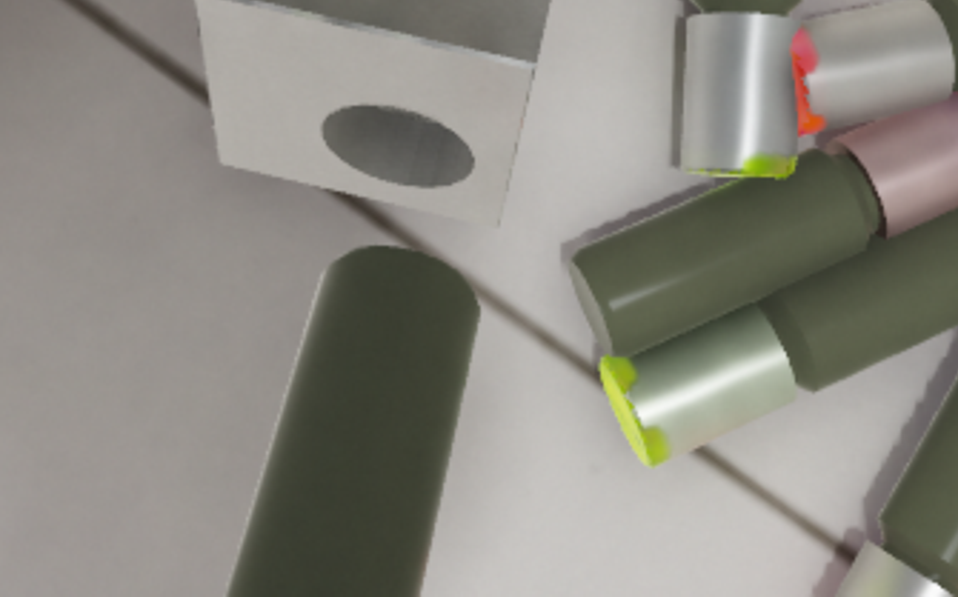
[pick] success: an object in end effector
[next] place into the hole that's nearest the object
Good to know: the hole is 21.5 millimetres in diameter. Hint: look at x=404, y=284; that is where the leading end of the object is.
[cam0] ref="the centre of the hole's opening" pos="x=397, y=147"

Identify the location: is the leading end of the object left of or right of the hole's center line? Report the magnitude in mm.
right, 5.5 mm
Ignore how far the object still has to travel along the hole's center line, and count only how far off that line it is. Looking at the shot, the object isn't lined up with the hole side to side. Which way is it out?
Right
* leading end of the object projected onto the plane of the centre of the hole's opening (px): x=446, y=123
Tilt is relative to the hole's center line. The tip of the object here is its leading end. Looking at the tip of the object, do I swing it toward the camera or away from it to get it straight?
Toward
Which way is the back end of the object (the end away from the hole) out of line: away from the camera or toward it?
Toward it
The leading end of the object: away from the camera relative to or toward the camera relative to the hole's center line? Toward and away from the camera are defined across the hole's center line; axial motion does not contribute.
toward
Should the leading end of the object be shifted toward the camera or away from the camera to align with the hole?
away
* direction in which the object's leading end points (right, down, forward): [0.19, -0.76, 0.63]
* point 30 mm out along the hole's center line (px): x=339, y=352
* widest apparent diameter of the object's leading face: 159 px
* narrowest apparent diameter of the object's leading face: 74 px
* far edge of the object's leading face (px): x=393, y=318
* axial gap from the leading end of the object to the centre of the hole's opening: 23.1 mm
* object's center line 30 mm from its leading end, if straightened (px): x=338, y=533
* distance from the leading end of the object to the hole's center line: 11.4 mm
